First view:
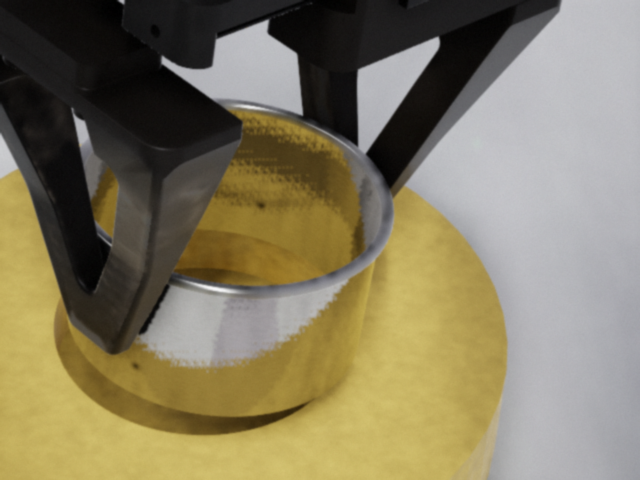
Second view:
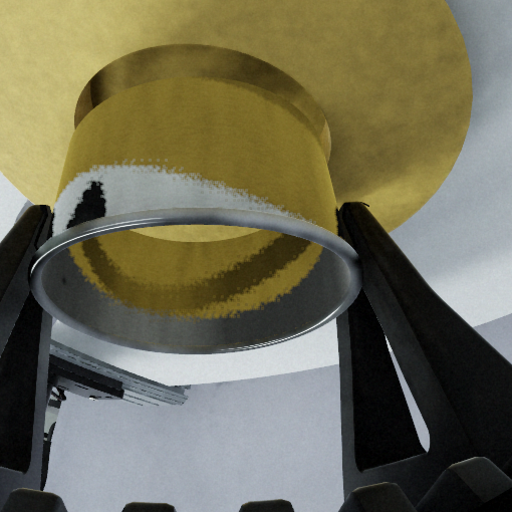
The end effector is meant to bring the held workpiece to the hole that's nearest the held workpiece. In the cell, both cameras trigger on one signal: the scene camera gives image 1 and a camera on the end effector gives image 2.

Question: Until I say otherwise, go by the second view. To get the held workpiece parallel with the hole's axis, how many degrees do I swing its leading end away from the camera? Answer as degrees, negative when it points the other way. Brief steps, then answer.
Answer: Leading end at (195, 177)
30 mm back along its center line: (195, 283)
If it were straight, that would be at (176, 283)
The difference has a component of 1.4 px towards the camera
At about 1.9 px/mm, that's 1.4 / 1.9 = 0.7 mm
Its rear end leans asin(0.7 / 30) = 1° that way, so its leading end points away from the camera
=> -1
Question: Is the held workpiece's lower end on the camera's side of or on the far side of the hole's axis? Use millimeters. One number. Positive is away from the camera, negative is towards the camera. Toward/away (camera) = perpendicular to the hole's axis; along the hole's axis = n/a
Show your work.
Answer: The second view: leading end at (195, 177), hole at (199, 151)
The first view: leading end at (214, 317), hole at (202, 324)
Let g be the gap along the axis, d the offset away from the second view's camera, and s the offset to the right in the second view
s ≈ 0.2 mm
In the second view it looks 6.7 mm out along the axis: 0.75 g + 0.66 d = 6.7
In the first view it looks 1.6 mm out along the axis: 0.7 g - 0.57 d + 0.43 s = 1.6
Solving: g = 5.4 mm, d = 4.0 mm
=> 4.0
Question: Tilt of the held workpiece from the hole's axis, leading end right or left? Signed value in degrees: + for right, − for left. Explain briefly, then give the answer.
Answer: Leading end at (195, 177)
30 mm back along its center line: (195, 283)
If it were straight, that would be at (176, 283)
The difference has a component of 19.3 px right
At about 4.67 px/mm, that's 19.3 / 4.67 = 4.1 mm
Its rear end leans asin(4.1 / 30) = 8° that way, so its leading end points left
=> -8
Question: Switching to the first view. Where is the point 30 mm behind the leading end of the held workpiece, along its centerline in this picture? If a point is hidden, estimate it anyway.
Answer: (229, 210)
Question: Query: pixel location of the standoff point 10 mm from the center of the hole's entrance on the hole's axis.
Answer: (202, 293)
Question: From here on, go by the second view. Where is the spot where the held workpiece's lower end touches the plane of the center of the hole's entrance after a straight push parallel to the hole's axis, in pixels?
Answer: (198, 161)
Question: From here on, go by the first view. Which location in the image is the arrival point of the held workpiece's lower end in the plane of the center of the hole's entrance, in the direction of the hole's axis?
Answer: (213, 334)
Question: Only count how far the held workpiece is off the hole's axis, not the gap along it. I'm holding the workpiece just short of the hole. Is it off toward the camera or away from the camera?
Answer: It's off toward the camera.
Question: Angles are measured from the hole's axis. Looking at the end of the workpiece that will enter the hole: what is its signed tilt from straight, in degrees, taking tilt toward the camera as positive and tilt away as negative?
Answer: 6°
